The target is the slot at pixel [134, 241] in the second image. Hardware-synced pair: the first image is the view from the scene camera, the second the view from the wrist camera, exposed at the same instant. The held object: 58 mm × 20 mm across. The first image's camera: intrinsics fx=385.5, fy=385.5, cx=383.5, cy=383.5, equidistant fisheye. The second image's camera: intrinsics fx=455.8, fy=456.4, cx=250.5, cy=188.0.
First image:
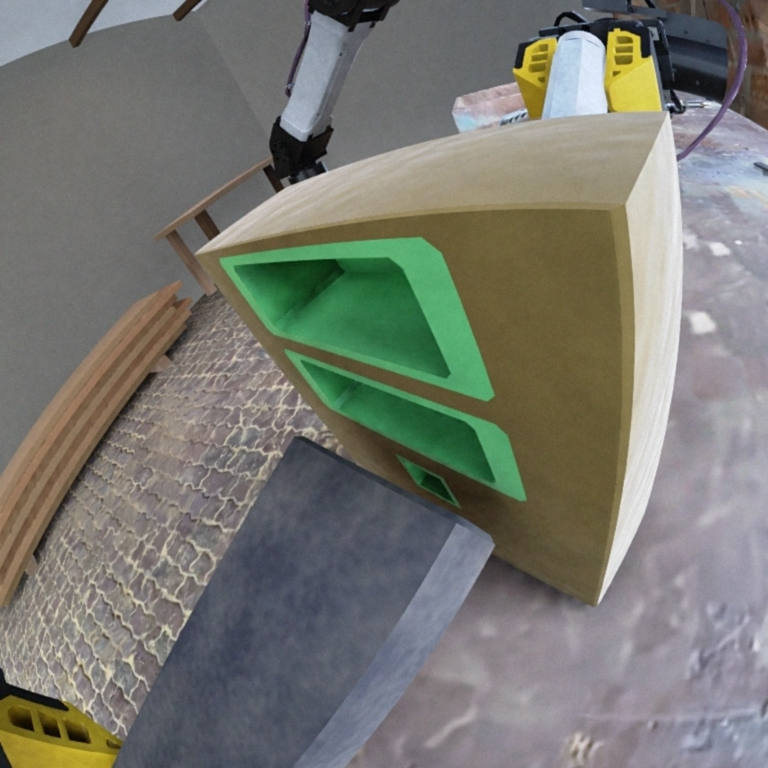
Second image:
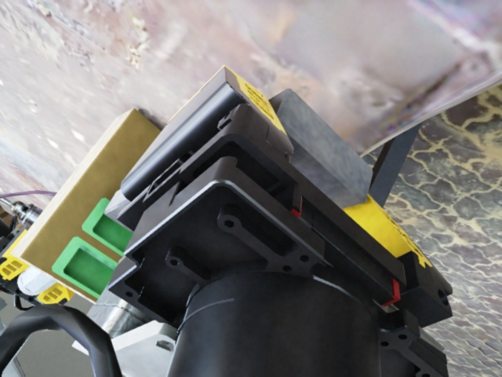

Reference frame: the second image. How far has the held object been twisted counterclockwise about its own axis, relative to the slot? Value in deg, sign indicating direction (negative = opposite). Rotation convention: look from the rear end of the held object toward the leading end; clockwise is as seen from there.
1
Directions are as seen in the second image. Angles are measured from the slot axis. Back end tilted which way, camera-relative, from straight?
Away from the camera.
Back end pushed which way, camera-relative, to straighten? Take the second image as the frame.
Toward the camera.
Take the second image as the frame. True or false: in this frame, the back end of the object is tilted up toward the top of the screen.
True
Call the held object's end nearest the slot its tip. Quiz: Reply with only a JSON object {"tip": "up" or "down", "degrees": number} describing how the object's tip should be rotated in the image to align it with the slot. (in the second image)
{"tip": "up", "degrees": 11}
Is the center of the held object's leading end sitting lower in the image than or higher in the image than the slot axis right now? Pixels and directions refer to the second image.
Higher
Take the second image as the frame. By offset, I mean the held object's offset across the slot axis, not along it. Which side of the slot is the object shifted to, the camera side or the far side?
The far side, 2 mm.
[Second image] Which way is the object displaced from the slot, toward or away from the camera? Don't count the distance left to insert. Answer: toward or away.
away
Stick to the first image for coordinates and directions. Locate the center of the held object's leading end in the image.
(384, 481)
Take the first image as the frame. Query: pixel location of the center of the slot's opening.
(383, 413)
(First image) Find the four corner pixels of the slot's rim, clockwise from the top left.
(297, 358), (472, 424), (497, 486), (334, 407)
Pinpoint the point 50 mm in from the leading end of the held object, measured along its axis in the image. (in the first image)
(284, 646)
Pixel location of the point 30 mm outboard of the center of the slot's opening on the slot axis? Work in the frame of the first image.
(298, 510)
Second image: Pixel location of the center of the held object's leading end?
(143, 225)
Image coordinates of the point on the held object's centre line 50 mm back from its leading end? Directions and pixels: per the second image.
(179, 210)
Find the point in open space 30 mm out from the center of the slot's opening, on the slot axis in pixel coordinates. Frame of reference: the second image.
(150, 243)
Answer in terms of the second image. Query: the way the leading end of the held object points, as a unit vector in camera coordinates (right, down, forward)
[-0.62, 0.25, 0.74]
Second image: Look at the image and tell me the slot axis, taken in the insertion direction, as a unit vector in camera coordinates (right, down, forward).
[-0.58, 0.06, 0.81]
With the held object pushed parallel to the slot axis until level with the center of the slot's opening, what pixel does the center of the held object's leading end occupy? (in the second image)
(137, 225)
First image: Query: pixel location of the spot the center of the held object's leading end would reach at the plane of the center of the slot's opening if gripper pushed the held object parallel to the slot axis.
(413, 446)
